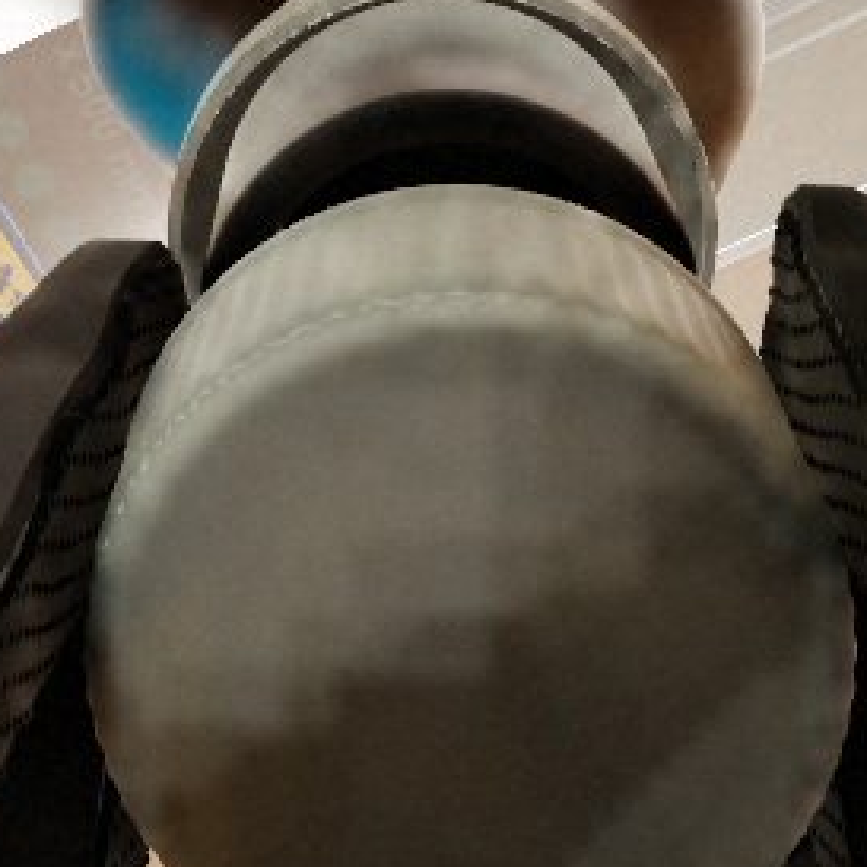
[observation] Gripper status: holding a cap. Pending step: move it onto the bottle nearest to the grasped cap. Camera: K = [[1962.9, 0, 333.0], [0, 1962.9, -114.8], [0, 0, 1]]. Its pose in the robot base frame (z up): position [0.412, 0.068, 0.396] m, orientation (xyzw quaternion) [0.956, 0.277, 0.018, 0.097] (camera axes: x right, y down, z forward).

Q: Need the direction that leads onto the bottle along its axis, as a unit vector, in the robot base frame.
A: [0.00, 0.00, -1.00]

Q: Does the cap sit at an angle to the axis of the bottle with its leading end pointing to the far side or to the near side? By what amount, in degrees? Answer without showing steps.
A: far side, 5°

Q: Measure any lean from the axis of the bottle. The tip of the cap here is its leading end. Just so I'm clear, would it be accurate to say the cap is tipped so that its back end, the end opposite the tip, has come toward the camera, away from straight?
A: Yes

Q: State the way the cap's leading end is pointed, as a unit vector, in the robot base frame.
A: [0.05, -0.06, -1.00]

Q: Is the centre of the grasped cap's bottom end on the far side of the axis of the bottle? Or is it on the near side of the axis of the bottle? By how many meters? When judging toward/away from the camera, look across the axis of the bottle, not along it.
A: far side, 0.0052 m

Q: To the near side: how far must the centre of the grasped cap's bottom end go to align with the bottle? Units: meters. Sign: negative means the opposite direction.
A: 0.0052

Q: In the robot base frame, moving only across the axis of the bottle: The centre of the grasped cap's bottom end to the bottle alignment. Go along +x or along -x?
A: -x

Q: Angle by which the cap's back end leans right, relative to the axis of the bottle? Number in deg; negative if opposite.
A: 0
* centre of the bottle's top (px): [451, 337]
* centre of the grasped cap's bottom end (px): [457, 512]
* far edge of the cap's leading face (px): [485, 828]
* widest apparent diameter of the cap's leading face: 677 px
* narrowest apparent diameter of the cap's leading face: 642 px
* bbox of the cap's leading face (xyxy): [121, 183, 797, 828]
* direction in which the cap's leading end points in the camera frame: [0.03, -0.12, 0.99]

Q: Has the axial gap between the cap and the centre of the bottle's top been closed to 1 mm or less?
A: no
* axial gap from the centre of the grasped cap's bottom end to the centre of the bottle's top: 0.0072 m
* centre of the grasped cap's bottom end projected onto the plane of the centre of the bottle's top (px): [451, 437]
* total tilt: 5°
